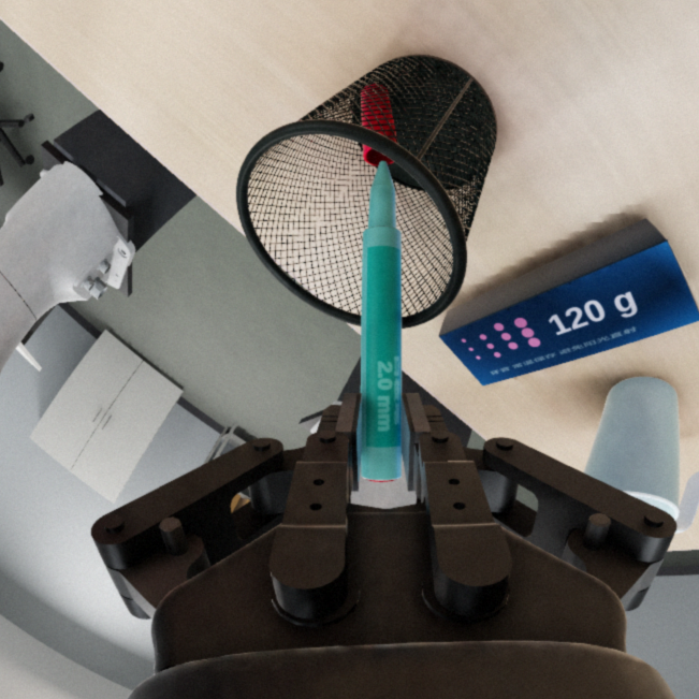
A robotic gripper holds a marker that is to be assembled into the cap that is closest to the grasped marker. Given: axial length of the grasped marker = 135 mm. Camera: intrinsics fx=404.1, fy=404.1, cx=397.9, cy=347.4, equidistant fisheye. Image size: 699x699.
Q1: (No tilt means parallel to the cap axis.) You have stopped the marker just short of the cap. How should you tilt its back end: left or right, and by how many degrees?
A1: Right, 6°

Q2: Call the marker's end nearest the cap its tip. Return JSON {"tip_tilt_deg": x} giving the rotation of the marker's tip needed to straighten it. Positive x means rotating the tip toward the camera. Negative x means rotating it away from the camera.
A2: {"tip_tilt_deg": -5}

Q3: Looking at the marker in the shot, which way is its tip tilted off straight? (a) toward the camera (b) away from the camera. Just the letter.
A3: a
